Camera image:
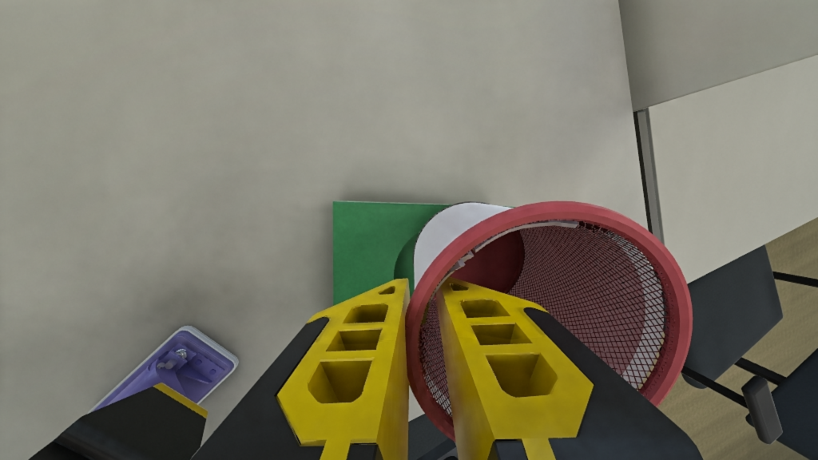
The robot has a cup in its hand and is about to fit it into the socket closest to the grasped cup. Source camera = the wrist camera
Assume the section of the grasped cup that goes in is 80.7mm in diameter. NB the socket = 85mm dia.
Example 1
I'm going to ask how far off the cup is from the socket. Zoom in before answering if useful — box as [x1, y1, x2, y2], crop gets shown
[340, 60, 600, 320]
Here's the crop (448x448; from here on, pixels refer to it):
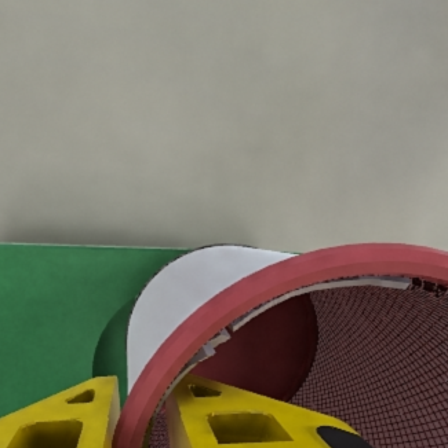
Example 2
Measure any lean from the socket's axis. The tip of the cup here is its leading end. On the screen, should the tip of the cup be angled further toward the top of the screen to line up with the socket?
No
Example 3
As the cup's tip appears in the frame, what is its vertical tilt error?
Tip tilted up
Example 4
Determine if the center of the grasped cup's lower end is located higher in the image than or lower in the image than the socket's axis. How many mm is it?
higher, 22 mm
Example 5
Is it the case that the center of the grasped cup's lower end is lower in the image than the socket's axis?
no
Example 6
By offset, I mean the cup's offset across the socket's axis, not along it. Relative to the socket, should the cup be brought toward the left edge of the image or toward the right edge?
It should be brought toward the left edge.
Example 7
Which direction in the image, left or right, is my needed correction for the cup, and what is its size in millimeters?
Left, 7 mm
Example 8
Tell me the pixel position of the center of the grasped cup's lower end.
[221, 339]
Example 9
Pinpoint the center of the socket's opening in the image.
[178, 368]
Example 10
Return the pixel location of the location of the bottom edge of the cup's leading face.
[217, 428]
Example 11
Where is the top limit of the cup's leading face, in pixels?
[226, 243]
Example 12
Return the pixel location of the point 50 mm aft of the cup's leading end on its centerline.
[264, 389]
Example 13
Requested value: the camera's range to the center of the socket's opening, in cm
20.9 cm
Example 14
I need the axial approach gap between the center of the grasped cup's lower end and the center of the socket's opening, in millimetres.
31 mm
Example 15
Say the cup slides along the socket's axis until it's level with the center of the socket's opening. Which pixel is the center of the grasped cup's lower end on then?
[193, 324]
